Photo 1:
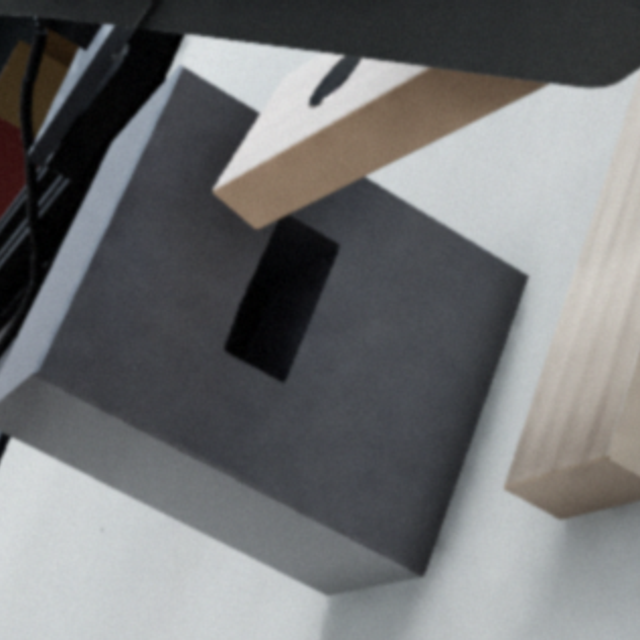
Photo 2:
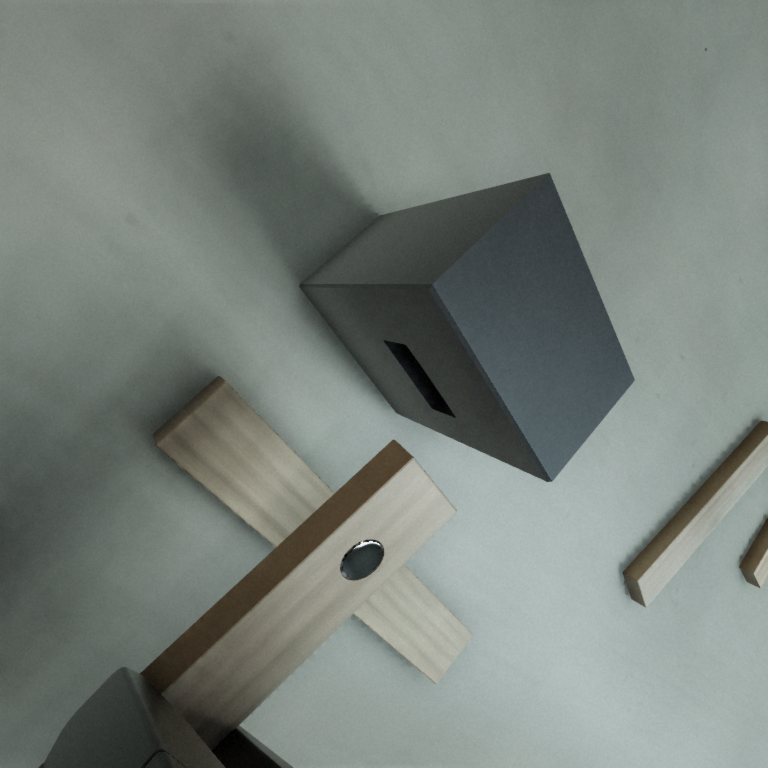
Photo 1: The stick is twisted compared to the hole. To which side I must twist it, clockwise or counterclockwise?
Counterclockwise
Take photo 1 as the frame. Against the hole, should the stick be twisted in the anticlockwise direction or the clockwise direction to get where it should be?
anticlockwise
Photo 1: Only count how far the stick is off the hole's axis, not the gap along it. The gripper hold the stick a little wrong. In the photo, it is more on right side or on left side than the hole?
Left side
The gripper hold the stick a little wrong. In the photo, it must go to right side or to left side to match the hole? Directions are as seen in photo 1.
Right side
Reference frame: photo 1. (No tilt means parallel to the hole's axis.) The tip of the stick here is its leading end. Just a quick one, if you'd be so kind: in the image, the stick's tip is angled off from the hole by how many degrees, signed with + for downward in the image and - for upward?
-2°
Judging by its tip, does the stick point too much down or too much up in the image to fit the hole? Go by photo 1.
up
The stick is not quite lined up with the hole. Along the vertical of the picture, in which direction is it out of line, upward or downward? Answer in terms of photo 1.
Upward
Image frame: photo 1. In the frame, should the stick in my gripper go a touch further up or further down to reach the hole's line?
down
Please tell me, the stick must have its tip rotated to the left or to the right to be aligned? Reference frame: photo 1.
To the right.
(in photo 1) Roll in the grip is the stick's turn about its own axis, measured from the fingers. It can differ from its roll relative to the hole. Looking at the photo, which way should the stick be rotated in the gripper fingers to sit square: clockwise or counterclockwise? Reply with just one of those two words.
counterclockwise
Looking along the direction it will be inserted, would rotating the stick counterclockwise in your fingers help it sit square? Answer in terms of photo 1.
Yes
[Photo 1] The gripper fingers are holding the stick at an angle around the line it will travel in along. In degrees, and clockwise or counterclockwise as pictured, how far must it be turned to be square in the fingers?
7 degrees, counterclockwise
